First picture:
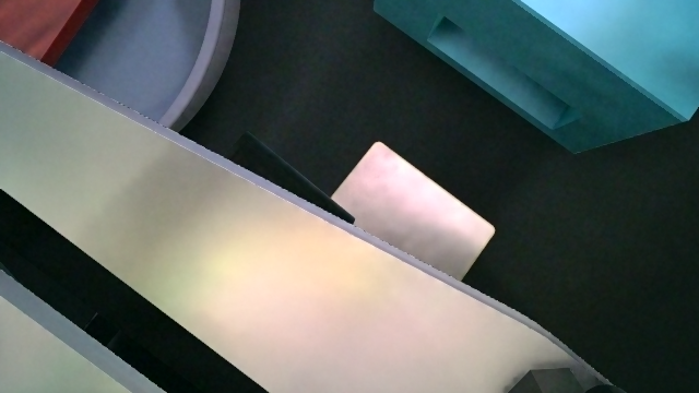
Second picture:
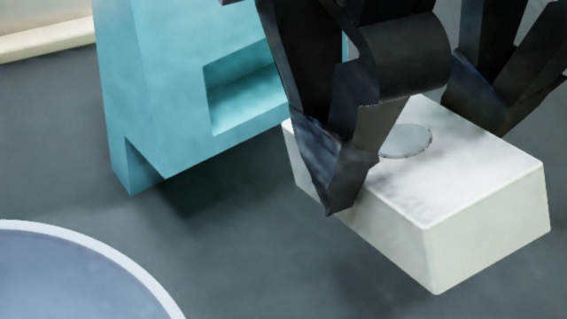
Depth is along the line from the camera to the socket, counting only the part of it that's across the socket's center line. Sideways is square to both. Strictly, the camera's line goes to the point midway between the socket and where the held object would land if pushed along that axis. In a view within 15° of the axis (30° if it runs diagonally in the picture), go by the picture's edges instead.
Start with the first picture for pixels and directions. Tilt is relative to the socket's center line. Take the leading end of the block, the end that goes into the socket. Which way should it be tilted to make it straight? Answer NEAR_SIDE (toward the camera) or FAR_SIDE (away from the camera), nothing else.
NEAR_SIDE
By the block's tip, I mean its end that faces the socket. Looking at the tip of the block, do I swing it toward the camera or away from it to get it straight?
Toward
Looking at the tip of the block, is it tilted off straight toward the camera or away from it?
Away
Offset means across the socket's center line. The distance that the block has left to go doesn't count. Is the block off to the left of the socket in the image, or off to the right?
It's off to the right.
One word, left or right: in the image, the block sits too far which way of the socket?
right
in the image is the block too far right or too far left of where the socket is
too far right
